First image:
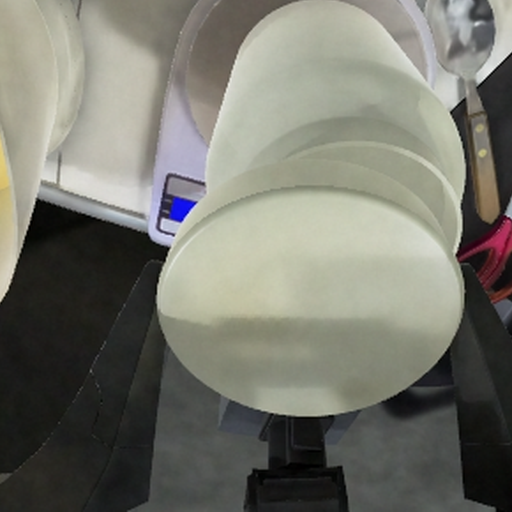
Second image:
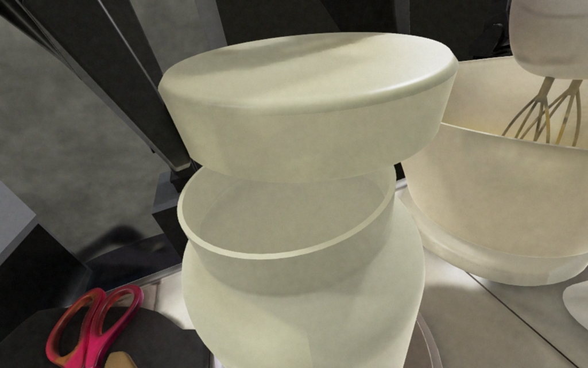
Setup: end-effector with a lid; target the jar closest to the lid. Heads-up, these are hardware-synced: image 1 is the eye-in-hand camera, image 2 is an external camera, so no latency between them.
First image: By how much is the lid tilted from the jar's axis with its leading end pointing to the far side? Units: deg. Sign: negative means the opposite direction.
5

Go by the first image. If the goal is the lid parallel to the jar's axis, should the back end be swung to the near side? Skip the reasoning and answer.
no

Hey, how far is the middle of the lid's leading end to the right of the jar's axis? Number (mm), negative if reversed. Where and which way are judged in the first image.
-13

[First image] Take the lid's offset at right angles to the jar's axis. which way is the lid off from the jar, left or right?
left

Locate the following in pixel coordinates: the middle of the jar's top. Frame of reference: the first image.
[348, 246]

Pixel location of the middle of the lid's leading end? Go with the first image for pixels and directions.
[310, 289]

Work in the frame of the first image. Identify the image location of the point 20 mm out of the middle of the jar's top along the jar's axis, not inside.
[357, 291]

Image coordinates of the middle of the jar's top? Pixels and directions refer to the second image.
[283, 171]

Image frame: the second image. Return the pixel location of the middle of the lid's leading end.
[304, 108]

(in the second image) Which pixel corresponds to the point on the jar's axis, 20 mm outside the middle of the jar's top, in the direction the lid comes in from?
[271, 115]

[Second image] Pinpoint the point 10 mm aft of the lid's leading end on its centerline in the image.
[302, 75]

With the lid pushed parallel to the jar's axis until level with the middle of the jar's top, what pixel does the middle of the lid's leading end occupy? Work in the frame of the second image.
[310, 156]

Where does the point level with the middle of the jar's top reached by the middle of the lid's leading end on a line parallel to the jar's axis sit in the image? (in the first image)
[307, 248]
